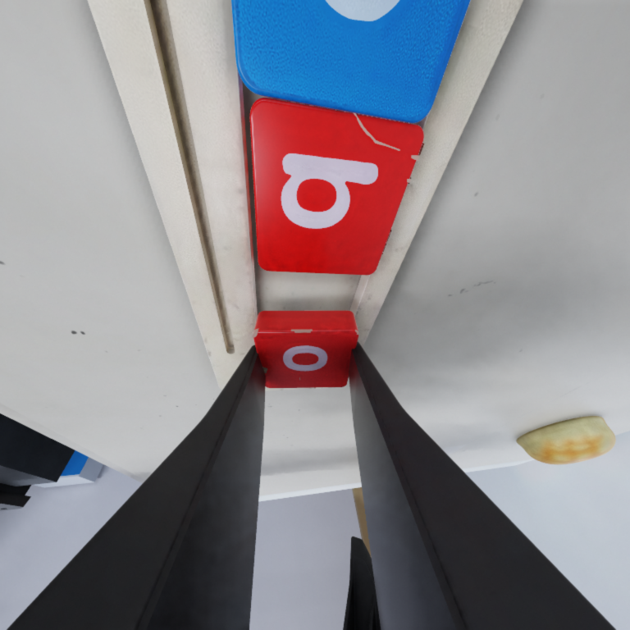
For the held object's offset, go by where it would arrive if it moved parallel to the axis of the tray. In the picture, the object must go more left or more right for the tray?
More left
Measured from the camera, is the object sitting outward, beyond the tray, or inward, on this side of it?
Inward
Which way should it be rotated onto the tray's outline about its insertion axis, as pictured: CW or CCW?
CW
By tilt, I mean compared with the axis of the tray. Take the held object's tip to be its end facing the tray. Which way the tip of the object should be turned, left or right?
It should be turned to the left.
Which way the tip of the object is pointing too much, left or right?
It points too much to the right.
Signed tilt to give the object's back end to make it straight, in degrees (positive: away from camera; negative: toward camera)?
+3°
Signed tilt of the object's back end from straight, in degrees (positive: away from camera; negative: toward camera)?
-3°
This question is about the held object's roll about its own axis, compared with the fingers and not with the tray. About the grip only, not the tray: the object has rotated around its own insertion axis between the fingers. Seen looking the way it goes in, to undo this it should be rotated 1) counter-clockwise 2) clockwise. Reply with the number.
1
